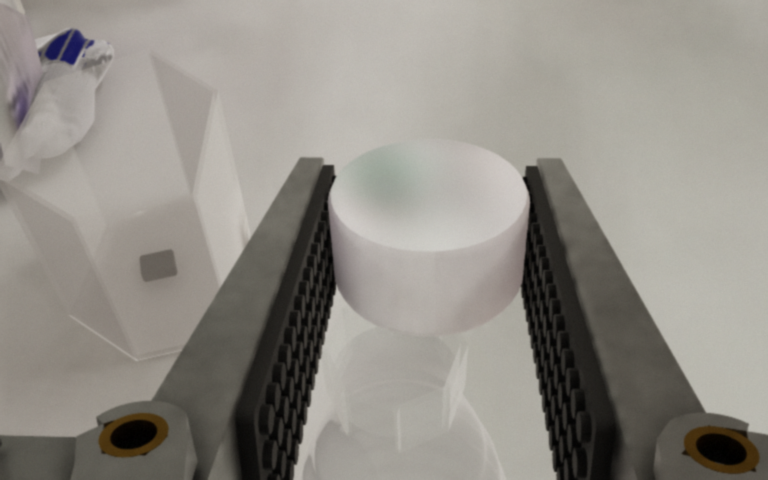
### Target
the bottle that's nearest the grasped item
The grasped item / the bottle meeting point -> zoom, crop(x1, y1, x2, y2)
crop(240, 140, 580, 480)
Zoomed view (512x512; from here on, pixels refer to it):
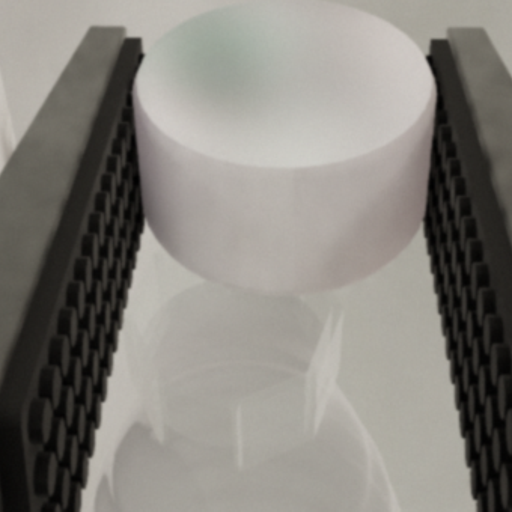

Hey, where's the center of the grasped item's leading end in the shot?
(283, 203)

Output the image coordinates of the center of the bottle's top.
(230, 312)

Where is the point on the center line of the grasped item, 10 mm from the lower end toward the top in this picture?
(283, 136)

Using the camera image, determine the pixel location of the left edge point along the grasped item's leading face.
(145, 205)

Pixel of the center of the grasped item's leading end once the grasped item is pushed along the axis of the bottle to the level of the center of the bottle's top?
(281, 282)

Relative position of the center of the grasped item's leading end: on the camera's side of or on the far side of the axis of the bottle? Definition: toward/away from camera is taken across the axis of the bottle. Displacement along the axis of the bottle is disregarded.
Far side

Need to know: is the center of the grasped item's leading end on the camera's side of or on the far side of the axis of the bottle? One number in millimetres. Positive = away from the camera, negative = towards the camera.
5

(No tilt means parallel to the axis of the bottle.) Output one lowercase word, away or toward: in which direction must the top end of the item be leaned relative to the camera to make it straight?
toward

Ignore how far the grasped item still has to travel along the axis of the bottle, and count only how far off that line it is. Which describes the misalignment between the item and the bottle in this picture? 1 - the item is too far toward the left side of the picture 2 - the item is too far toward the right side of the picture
2

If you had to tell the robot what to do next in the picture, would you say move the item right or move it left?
I'd say move it left.
